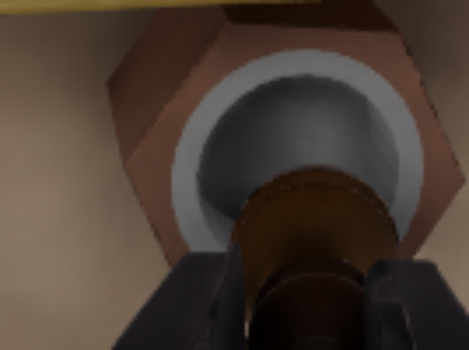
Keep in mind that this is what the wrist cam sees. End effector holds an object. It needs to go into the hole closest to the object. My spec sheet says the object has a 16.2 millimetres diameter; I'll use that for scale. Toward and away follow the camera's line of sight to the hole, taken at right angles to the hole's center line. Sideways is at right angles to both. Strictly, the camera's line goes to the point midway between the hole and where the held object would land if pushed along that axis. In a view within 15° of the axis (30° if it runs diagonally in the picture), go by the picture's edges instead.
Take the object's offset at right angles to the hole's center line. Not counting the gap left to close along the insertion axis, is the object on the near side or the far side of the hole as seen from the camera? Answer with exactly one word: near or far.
far
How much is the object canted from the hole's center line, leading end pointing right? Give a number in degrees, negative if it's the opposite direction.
9
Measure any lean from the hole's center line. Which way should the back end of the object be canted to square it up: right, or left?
It should be canted right.
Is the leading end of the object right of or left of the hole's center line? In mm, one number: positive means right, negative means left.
-1.6
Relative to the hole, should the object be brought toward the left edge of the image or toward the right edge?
It should be brought toward the right edge.
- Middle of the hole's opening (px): (299, 176)
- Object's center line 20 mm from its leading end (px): (316, 328)
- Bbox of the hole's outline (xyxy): [197, 75, 398, 277]
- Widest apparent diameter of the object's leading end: 164 px
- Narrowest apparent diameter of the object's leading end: 158 px
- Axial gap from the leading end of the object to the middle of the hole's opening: 9.2 mm
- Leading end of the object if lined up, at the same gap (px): (315, 206)
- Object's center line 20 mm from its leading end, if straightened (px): (354, 323)
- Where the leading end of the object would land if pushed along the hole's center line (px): (298, 209)
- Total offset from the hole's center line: 3.4 mm
